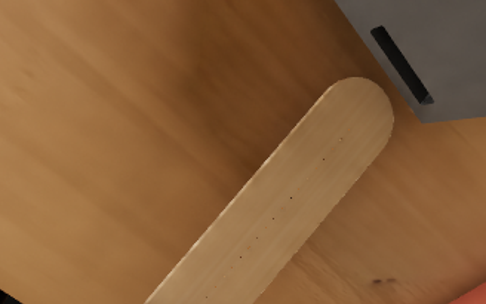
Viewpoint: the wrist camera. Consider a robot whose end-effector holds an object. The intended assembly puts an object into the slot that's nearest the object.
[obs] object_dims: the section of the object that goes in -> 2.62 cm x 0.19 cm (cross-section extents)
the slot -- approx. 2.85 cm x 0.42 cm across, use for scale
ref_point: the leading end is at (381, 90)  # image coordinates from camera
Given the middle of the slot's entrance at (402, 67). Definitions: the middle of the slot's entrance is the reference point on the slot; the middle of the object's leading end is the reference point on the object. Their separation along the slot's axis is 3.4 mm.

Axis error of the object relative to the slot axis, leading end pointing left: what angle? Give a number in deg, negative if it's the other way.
-1
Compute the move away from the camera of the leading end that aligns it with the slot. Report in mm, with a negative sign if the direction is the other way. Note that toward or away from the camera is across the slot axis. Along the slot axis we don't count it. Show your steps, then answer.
Leading end at (381, 90), slot at (402, 67)
Gap along the axis ≈ 3.4 mm
Pushed straight in, it lands at (387, 82)
Its miss has a component of 20.8 px away from the camera
Scale that way ≈ 2.74 px/mm
Offset = 20.8 / 2.74 = 7.6 mm
So: -7.6
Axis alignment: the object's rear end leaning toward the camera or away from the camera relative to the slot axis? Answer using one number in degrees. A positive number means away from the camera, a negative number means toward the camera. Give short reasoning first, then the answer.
Leading end at (381, 90)
50 mm back along its center line: (274, 214)
If it were straight, that would be at (279, 212)
The difference has a component of 5.5 px away from the camera
At about 1.05 px/mm, that's 5.5 / 1.05 = 5.2 mm
Its rear end leans asin(5.2 / 50) = 6° that way, so its leading end points toward the camera
So: 6
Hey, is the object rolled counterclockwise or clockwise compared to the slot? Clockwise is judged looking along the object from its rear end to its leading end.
Counterclockwise
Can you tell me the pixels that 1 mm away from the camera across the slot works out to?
2.9
